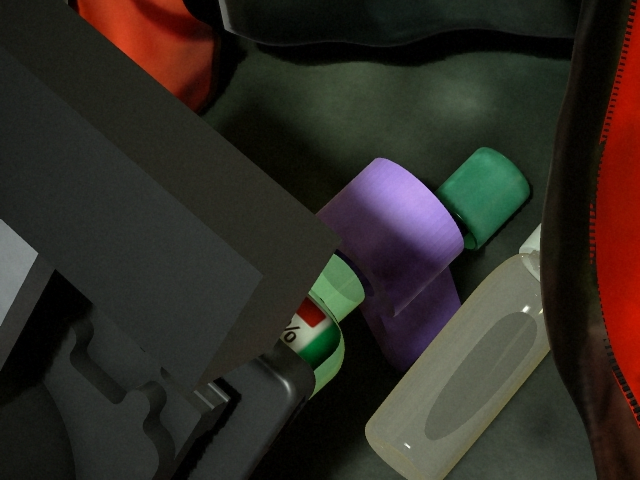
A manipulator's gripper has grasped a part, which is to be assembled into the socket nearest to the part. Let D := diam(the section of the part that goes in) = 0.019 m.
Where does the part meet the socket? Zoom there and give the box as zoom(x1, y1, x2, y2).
zoom(280, 220, 390, 330)
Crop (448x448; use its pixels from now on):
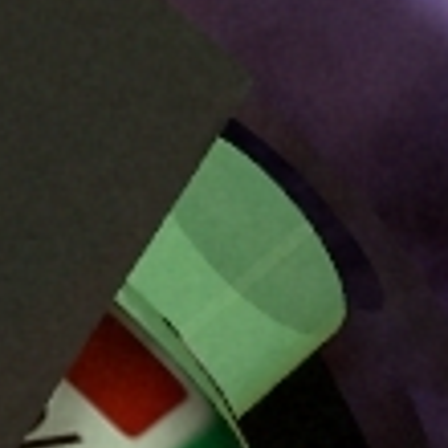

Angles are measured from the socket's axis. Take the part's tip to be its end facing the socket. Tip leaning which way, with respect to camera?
Away from the camera.

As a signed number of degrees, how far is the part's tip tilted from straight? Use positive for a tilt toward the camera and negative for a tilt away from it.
-9°

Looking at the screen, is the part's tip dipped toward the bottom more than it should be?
Yes

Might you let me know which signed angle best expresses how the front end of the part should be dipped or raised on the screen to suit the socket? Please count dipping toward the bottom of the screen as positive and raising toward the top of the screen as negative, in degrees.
-2°

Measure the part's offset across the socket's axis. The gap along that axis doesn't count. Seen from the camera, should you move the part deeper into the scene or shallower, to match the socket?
Shallower
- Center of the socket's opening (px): [282, 206]
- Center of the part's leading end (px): [246, 228]
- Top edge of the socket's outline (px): [184, 103]
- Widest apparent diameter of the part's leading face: 272 px
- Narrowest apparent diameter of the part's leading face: 103 px
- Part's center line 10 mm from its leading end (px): [145, 317]
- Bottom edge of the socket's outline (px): [381, 310]
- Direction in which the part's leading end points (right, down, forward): [0.70, -0.60, 0.38]
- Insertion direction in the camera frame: [0.71, -0.66, 0.24]
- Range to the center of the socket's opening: 44.1 cm
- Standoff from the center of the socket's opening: 2 mm
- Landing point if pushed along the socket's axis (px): [265, 210]
